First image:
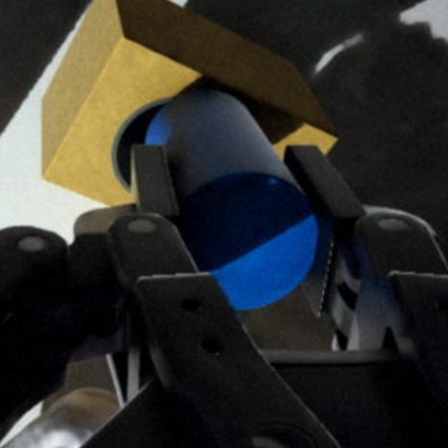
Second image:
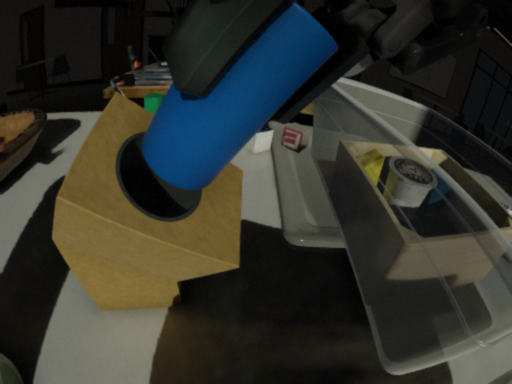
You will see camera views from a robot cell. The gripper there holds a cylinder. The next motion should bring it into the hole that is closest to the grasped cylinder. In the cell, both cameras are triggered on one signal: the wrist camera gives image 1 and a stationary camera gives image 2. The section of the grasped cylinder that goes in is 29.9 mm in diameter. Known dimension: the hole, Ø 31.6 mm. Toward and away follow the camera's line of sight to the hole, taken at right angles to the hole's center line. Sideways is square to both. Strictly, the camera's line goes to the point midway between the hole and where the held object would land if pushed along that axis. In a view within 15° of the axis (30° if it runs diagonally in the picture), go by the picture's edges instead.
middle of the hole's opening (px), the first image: [174, 153]
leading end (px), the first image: [200, 144]
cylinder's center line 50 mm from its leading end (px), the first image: [236, 224]
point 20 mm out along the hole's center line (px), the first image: [185, 194]
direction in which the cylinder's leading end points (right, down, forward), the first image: [0.02, -0.43, 0.90]
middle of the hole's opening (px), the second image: [162, 173]
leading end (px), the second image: [179, 156]
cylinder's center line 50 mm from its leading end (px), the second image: [272, 38]
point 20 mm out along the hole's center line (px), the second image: [194, 143]
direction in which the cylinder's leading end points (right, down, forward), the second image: [-0.63, 0.55, 0.55]
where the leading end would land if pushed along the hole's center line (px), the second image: [174, 161]
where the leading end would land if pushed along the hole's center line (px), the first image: [198, 136]
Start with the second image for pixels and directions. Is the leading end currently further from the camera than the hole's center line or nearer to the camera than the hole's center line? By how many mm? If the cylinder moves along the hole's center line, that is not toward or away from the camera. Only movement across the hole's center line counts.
further, 8.0 mm
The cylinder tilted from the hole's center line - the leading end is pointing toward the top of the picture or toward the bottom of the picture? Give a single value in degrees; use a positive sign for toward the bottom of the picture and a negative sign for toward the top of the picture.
10
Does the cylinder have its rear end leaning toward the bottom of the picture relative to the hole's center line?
no
